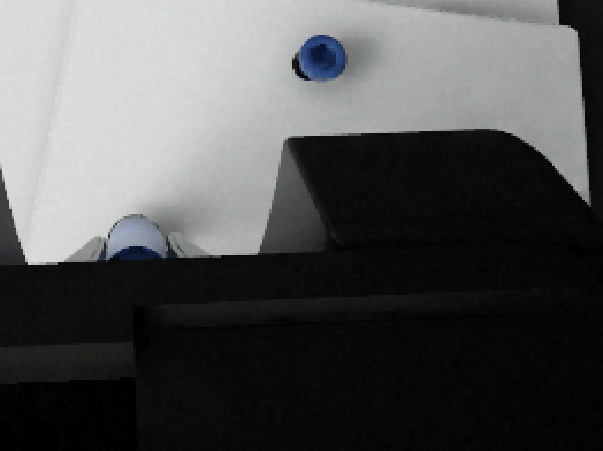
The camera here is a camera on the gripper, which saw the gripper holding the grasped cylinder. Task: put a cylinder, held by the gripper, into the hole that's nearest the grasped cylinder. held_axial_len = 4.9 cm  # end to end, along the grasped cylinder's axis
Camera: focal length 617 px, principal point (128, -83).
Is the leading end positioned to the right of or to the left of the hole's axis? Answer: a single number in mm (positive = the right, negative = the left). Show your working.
Leading end at (136, 247), hole at (135, 247)
Gap along the axis ≈ 1.2 mm
Pushed straight in, it lands at (137, 246)
Its miss has a component of 1.7 px to the right
Scale that way ≈ 3.53 px/mm
Offset = 1.7 / 3.53 = 0.5 mm
So: 0.5

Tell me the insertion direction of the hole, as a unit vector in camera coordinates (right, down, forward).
[0.10, 0.37, 0.92]

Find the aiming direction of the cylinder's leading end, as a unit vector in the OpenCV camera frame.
[0.01, 0.33, 0.94]

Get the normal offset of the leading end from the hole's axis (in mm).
0.5 mm
